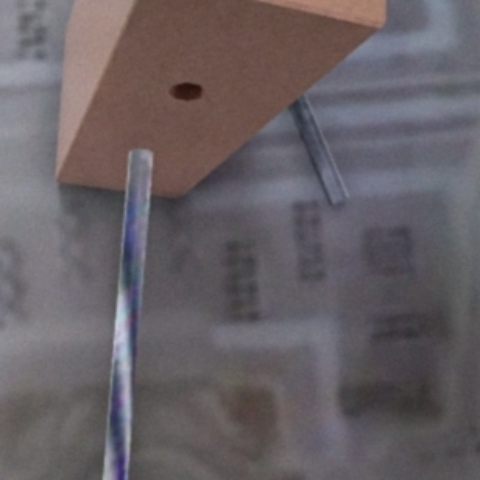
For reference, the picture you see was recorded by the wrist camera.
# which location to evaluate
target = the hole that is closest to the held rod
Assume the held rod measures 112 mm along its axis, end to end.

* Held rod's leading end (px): (141, 152)
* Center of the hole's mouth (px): (187, 92)
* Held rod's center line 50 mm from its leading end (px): (121, 400)
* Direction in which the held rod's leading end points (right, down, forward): [0.08, -1.00, 0.02]
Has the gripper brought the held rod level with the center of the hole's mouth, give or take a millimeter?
No
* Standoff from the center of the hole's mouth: 10.1 mm
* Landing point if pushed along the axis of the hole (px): (144, 104)
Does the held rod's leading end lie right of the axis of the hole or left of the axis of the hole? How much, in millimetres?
Left, 8.4 mm
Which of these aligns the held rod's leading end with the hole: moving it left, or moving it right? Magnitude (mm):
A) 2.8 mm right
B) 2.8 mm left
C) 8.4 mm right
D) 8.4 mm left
C
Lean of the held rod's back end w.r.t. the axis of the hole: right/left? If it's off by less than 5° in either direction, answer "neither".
neither
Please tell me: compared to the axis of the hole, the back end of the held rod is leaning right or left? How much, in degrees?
Left, 1°
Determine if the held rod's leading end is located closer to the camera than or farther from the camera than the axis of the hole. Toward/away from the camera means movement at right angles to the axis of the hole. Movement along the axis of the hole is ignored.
Farther
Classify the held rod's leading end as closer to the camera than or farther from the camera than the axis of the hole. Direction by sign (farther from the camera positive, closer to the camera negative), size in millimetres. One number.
5.8
